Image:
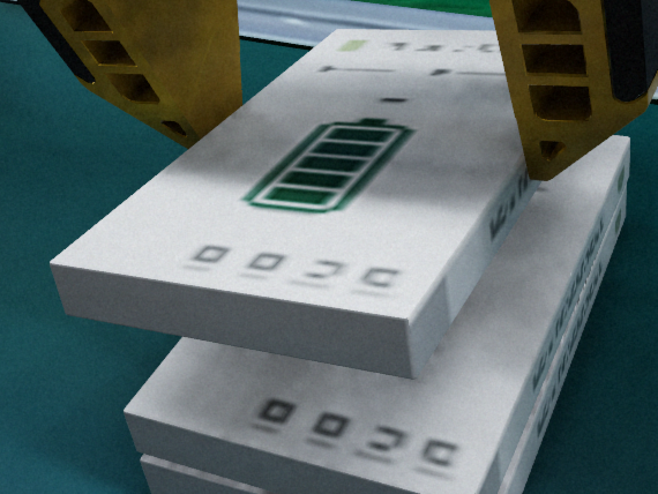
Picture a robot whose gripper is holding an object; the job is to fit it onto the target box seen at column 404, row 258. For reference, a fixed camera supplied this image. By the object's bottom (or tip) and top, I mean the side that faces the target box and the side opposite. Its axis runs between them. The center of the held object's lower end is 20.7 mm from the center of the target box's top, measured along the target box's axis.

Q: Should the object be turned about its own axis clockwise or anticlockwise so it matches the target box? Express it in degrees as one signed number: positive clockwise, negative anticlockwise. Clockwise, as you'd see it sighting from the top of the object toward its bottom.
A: -1

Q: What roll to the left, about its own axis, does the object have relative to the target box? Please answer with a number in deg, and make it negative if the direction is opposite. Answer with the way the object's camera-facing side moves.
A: 1

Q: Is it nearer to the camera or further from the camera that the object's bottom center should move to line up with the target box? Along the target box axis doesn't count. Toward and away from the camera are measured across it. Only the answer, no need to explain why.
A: nearer

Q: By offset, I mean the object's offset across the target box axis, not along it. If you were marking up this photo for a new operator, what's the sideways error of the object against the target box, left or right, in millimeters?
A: Left, 6 mm

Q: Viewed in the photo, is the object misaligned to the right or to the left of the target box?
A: Left

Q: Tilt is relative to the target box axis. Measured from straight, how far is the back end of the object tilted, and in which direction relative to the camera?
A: 6°, away from the camera

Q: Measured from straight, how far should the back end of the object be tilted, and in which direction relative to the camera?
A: 6°, toward the camera

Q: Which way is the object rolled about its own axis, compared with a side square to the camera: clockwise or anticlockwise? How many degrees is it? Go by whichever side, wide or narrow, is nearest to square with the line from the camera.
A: clockwise, 28 deg
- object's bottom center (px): (369, 182)
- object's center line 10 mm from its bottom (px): (363, 144)
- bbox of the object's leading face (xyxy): [64, 69, 608, 382]
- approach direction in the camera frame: [0.16, 0.81, 0.56]
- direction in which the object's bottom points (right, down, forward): [0.17, 0.87, 0.47]
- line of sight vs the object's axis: 63 deg
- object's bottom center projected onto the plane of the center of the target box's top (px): (379, 253)
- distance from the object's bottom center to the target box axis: 7 mm
